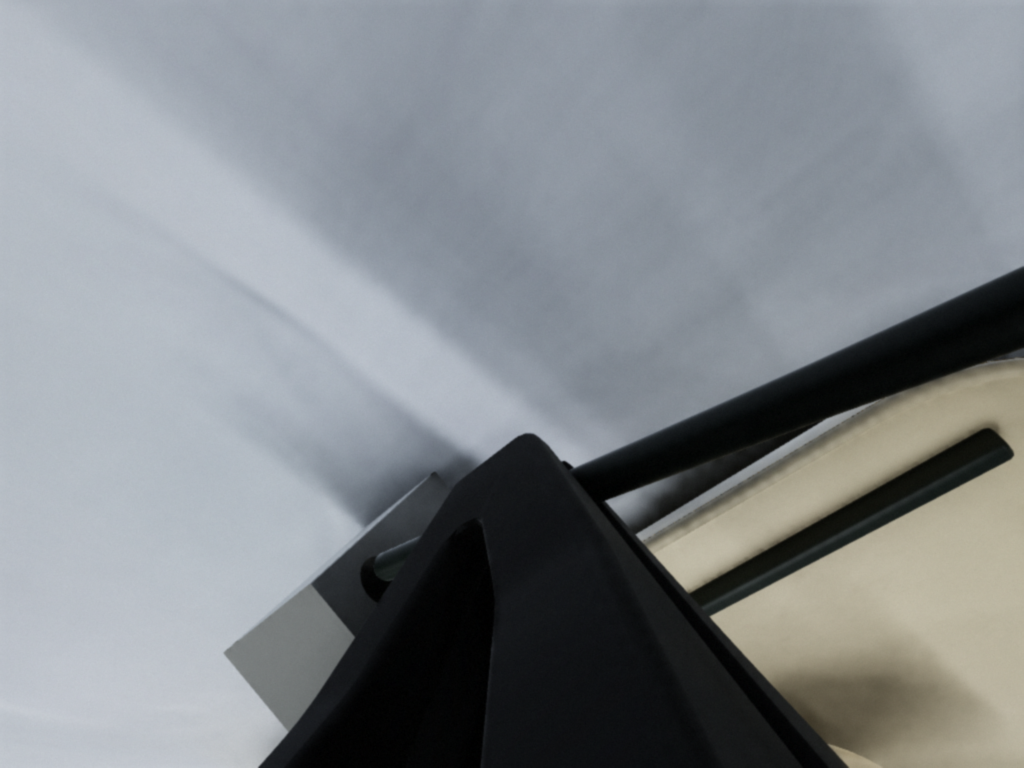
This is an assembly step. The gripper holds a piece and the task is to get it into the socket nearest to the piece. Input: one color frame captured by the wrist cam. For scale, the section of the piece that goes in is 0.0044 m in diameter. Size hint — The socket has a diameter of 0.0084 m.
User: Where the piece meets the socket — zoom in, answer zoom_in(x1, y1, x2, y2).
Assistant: zoom_in(300, 510, 450, 660)
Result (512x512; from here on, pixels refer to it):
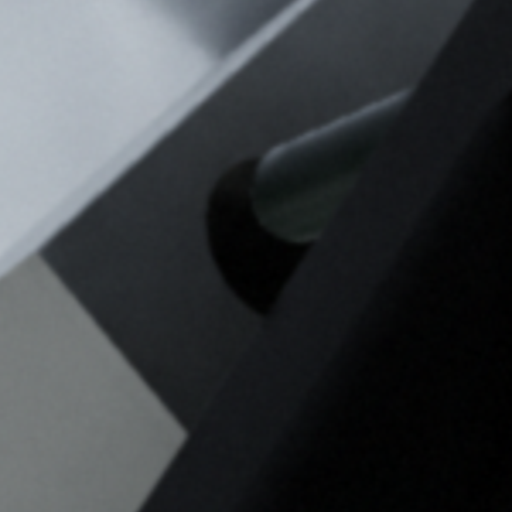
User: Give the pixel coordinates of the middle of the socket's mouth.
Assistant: [280, 239]
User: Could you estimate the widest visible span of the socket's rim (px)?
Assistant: 177 px
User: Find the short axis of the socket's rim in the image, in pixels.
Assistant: 131 px
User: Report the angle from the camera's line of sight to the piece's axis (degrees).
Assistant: 35 deg
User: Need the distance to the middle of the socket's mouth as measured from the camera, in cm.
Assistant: 10.5 cm
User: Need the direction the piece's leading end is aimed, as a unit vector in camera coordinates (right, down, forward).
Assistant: [-0.68, 0.41, 0.60]
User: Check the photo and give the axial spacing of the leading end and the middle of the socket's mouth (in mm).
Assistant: 4.9 mm
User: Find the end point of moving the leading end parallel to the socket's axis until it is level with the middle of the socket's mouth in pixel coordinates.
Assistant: [219, 245]
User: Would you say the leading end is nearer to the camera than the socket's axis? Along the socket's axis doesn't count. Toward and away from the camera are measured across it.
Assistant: yes
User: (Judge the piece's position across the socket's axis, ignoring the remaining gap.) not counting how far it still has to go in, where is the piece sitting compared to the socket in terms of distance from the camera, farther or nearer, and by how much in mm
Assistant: nearer, 3.3 mm
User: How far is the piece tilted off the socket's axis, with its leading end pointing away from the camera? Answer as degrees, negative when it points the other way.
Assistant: 12
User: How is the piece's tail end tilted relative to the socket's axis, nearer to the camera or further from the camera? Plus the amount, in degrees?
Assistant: nearer, 12 deg
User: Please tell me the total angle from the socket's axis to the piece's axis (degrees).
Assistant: 15 deg
